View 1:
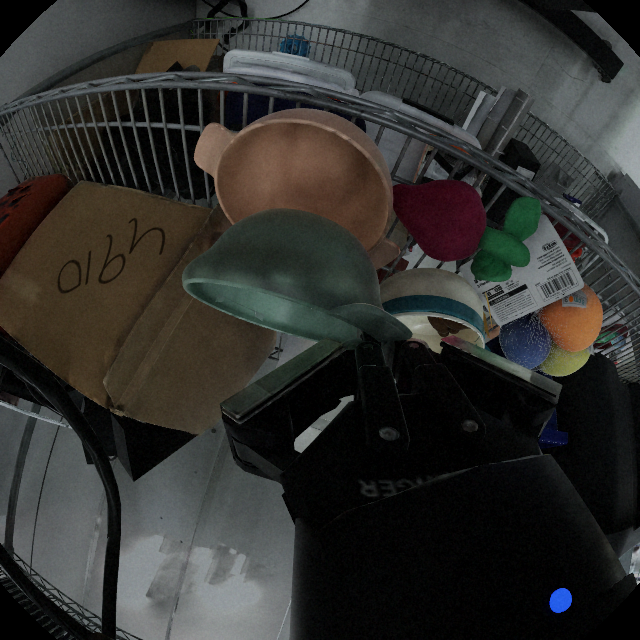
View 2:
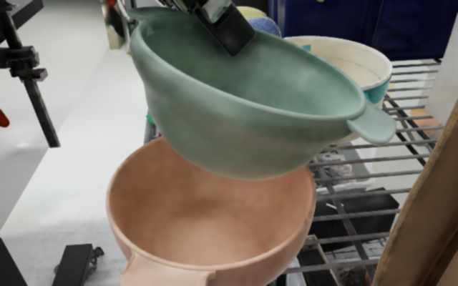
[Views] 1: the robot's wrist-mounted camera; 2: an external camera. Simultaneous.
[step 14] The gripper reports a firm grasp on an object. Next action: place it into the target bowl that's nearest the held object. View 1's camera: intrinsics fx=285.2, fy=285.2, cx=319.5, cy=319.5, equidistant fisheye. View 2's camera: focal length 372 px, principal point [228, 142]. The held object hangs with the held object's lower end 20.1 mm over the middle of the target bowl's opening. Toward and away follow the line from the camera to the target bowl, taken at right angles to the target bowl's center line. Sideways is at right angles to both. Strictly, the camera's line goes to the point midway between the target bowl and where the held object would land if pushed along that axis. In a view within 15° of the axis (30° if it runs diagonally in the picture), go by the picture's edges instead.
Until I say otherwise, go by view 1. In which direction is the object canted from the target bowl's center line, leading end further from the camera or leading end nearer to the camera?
Nearer

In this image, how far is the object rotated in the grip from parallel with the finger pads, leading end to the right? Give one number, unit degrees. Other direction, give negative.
16

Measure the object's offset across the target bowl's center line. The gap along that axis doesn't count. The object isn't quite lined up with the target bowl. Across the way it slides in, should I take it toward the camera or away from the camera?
toward

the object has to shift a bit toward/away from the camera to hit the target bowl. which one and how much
toward, 8.0 mm
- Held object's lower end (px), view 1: [306, 243]
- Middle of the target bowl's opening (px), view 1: [297, 205]
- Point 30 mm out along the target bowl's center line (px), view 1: [281, 236]
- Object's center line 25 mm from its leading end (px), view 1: [294, 279]
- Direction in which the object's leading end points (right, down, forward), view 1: [0.27, -0.95, 0.18]
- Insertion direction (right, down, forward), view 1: [0.25, -0.85, 0.47]
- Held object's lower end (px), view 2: [227, 138]
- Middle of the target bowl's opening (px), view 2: [212, 181]
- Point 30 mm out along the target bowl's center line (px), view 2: [210, 139]
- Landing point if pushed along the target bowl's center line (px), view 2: [227, 165]
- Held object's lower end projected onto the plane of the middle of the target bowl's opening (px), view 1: [314, 222]
